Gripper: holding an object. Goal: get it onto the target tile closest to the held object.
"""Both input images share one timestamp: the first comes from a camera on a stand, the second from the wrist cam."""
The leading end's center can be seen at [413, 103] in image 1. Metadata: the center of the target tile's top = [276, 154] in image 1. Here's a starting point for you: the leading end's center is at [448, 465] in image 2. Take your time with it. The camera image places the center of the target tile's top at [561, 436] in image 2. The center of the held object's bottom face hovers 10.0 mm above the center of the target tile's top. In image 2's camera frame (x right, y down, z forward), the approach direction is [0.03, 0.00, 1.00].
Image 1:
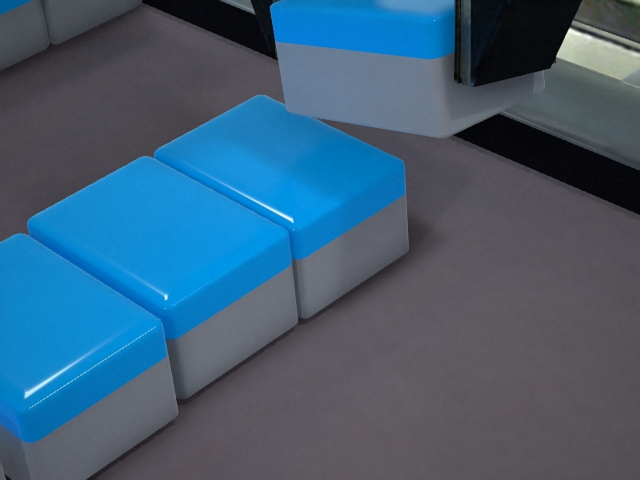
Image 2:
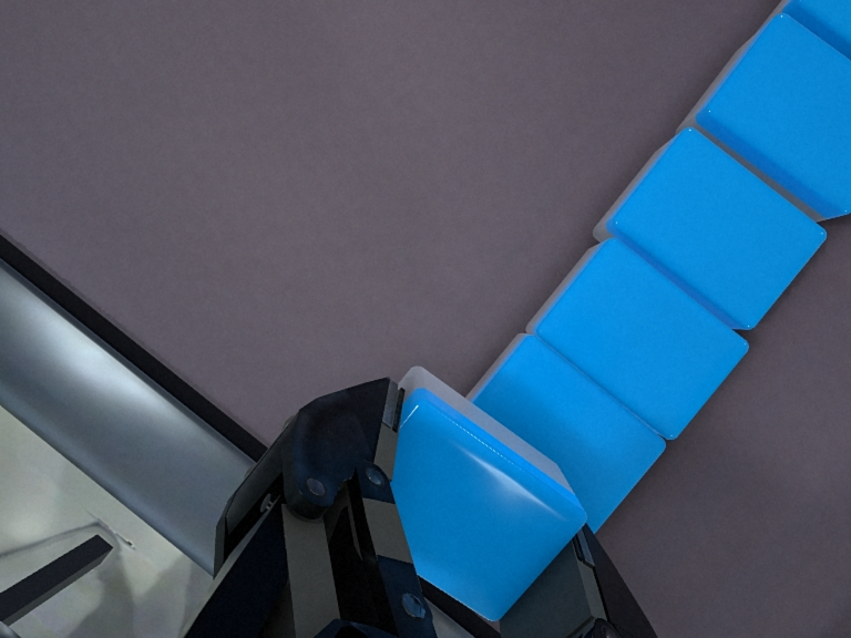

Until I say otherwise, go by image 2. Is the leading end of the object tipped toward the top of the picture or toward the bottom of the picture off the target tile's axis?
Up
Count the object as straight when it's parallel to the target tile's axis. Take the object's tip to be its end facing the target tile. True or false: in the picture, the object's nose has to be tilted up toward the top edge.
False
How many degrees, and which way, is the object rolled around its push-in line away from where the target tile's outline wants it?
2° counterclockwise.
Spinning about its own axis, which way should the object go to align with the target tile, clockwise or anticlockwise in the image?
It should go clockwise.
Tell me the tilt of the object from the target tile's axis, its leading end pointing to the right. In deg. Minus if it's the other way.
-6
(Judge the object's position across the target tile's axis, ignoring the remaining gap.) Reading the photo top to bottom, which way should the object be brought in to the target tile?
Toward the top
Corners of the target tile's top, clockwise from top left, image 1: [148, 149], [260, 89], [408, 158], [294, 229]
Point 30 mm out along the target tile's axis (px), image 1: [263, 41]
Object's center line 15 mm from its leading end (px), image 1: [405, 40]
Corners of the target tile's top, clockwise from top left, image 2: [532, 331], [671, 445], [590, 542], [452, 428]
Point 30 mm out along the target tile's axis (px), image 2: [584, 460]
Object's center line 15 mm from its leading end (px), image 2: [454, 492]
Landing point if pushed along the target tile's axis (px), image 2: [448, 457]
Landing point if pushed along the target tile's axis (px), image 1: [415, 139]
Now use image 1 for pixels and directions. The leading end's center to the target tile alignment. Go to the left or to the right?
Left
